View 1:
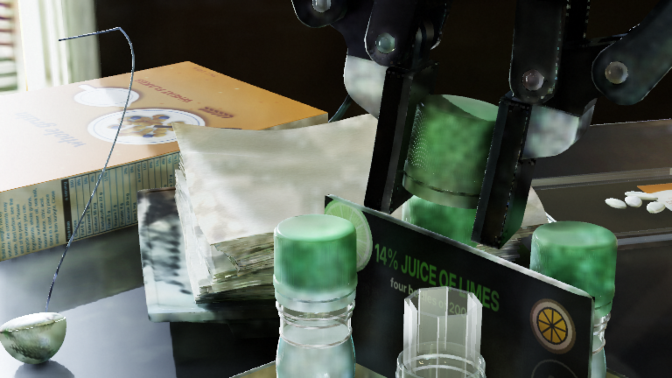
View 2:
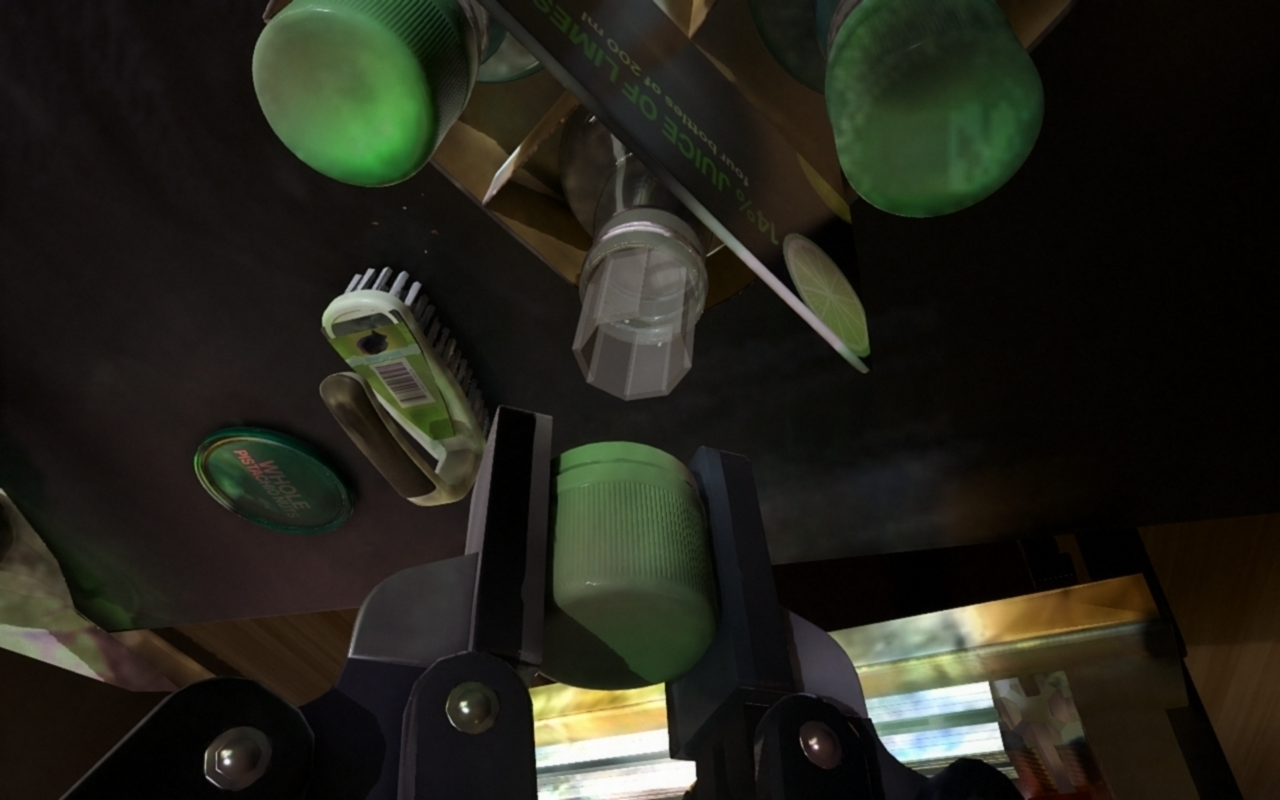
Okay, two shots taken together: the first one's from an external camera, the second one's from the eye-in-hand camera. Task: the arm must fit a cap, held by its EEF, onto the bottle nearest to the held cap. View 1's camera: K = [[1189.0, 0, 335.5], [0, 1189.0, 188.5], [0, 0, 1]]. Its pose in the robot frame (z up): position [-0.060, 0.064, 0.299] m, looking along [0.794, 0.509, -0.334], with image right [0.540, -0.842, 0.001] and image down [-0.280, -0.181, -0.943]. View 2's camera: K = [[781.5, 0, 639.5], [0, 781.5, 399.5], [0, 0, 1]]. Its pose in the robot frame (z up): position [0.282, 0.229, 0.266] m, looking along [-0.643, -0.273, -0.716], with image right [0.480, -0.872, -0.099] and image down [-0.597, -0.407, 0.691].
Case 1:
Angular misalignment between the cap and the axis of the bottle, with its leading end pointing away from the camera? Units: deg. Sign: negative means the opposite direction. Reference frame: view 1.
-2
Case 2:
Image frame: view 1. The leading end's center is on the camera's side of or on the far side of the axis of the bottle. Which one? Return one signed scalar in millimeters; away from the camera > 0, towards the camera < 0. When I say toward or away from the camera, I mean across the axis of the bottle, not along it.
-0.1
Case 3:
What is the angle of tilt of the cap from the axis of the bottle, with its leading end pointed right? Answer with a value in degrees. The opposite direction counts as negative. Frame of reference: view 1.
-9
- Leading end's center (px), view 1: (449, 191)
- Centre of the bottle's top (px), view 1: (443, 301)
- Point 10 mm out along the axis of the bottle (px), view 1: (444, 267)
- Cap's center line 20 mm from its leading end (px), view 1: (464, 117)
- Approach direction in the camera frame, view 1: [0.00, 0.94, 0.33]
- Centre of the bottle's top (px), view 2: (631, 358)
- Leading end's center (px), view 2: (612, 501)
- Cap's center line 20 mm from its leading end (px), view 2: (618, 624)
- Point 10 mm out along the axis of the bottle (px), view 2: (625, 398)
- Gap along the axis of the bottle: 31.3 mm
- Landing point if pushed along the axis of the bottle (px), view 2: (634, 358)
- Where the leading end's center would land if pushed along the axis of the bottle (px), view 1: (445, 302)
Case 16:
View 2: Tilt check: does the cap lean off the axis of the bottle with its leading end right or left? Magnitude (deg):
Left, 9°
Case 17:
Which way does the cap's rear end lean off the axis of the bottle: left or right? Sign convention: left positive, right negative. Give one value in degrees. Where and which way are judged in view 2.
-9
